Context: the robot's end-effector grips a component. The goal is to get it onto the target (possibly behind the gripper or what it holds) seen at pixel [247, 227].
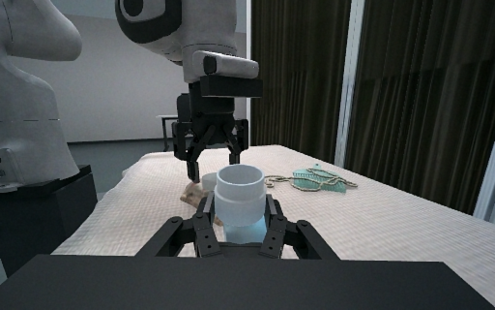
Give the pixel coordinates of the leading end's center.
[240, 209]
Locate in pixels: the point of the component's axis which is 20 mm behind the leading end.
[240, 192]
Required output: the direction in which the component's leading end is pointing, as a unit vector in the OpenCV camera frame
[-0.03, 0.93, 0.36]
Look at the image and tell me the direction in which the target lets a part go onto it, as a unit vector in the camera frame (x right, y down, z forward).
[0.01, 0.97, 0.23]
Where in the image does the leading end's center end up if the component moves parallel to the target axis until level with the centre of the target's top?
[240, 234]
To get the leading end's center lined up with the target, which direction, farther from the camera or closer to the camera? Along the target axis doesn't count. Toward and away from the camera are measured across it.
Farther
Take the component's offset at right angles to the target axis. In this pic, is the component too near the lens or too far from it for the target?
Too near
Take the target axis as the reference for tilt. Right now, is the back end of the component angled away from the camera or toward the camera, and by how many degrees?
Toward the camera, 8 degrees
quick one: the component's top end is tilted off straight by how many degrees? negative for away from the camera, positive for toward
+8°
